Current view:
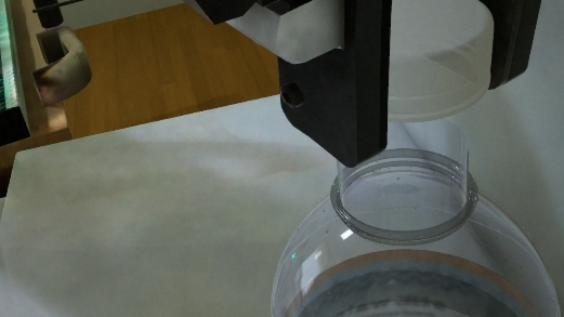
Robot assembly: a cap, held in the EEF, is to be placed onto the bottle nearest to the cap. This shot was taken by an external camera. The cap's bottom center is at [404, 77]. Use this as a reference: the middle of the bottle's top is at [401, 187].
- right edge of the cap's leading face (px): [490, 75]
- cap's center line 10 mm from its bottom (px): [406, 29]
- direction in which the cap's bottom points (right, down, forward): [0.19, 0.78, 0.60]
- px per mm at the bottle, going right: 5.2
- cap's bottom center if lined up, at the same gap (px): [397, 80]
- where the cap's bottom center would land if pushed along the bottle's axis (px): [408, 183]
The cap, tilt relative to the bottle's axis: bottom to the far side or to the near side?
far side
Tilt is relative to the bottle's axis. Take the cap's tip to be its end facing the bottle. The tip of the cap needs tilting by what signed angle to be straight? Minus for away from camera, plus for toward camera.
+2°
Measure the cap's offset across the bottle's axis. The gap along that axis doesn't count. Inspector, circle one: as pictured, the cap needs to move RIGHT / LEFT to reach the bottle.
Left
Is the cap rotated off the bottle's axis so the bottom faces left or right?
left
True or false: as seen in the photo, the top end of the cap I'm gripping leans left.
False
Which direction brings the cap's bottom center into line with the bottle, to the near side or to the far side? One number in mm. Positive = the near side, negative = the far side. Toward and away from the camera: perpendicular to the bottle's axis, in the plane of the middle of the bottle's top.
+1.0
